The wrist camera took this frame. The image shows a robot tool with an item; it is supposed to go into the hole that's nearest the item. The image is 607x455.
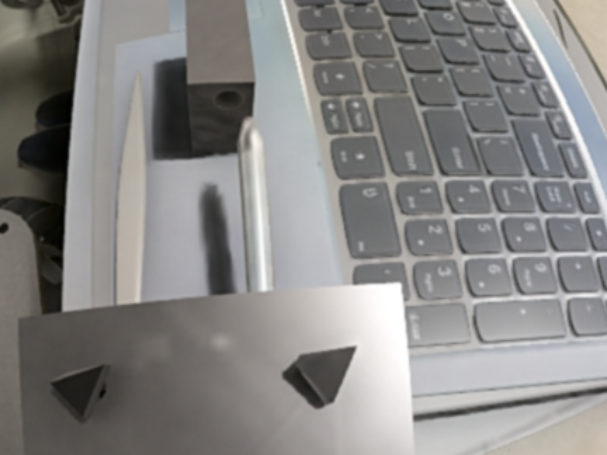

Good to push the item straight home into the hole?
No. Tilt the item's rear end 11° nearer to the camera, pivoting on its leading end. Shift the item 6 mm to the left and 5 mm further from the camera. Then push it straight in.
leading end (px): (248, 116)
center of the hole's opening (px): (228, 100)
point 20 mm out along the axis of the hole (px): (232, 148)
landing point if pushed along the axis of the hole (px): (245, 88)
